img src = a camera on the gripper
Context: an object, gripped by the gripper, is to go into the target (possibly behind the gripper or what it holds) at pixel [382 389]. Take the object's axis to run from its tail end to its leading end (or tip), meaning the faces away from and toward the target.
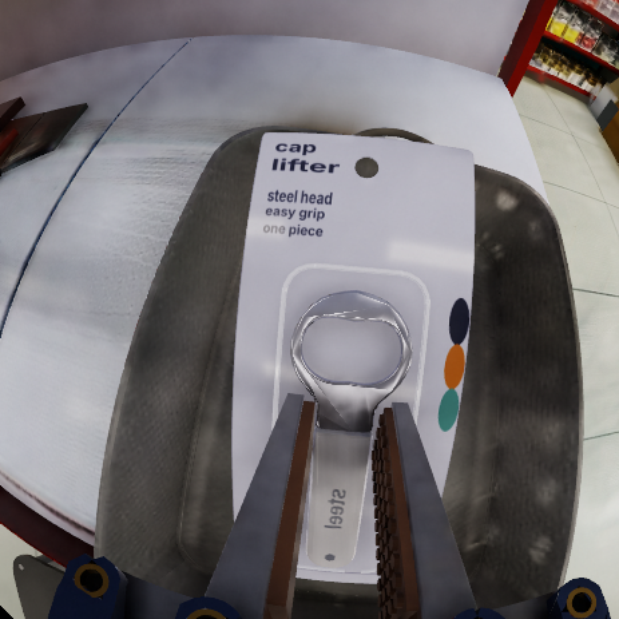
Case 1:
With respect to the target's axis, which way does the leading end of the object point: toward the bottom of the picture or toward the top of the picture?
Up
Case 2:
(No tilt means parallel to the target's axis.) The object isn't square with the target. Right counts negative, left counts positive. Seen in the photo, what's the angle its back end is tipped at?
7°
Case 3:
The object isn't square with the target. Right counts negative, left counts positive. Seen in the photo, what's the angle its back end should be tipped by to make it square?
-7°
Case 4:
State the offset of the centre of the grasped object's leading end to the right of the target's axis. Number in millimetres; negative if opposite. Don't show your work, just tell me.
-20.4
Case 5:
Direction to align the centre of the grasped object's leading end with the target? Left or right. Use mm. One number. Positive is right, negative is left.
20.4
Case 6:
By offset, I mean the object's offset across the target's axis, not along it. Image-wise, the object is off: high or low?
Low
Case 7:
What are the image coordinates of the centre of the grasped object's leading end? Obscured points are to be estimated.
(346, 395)
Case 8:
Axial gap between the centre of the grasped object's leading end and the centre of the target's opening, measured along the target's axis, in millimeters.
Unclear from nearly end-on: probably 30 to 46 mm. A side view would settle it.
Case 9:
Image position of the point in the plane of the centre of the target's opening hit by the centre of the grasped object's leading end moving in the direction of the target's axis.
(335, 404)
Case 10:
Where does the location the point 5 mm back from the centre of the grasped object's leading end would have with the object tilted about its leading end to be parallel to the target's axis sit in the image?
(348, 393)
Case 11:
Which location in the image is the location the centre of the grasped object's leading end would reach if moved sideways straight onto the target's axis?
(411, 374)
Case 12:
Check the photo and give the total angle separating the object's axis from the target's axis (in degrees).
23°
